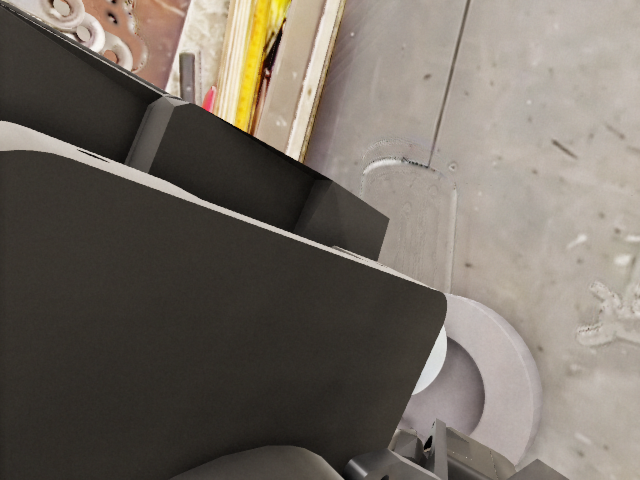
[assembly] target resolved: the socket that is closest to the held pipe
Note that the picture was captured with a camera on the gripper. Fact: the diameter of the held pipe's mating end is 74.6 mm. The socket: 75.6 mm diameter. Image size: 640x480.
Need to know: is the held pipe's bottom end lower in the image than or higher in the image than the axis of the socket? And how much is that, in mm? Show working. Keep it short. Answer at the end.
Leading end at [394, 341], socket at [427, 387]
Gap along the axis ≈ 8.5 mm
Pushed straight in, it lands at [400, 341]
Its miss has a component of 48.4 px up in the image
Scale that way ≈ 1.5 px/mm
Offset = 48.4 / 1.5 = 32.3 mm
Answer: higher, 32.3 mm
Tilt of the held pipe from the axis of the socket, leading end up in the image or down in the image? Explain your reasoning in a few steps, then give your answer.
Leading end at [394, 341]
10 mm back along its center line: [388, 341]
If it were straight, that would be at [388, 341]
The difference has a component of 0.6 px up in the image
At about 1.5 px/mm, that's 0.6 / 1.5 = 0.4 mm
Its tail end leans asin(0.4 / 10) = 2° that way, so its leading end points down in the image
Answer: down
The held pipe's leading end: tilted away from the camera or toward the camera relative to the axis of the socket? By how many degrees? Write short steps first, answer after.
If it were straight, the held pipe would be seen about 27° from end-on
It's seen about 25° from end-on
Its tail end leans 27 - 25 = 2° toward the camera, so its leading end points away from the camera
Answer: away, 2°
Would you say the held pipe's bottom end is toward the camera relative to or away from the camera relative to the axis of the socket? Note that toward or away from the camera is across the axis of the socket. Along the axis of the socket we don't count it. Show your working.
Leading end at [394, 341], socket at [427, 387]
Gap along the axis ≈ 8.5 mm
Pushed straight in, it lands at [400, 341]
Its miss has a component of 18.8 px away from the camera
Scale that way ≈ 1.31 px/mm
Offset = 18.8 / 1.31 = 14.4 mm
Answer: away
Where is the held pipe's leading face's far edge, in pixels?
[350, 348]
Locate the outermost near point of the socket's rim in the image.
[483, 382]
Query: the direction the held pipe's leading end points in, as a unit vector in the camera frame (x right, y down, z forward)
[0.58, 0.23, 0.78]
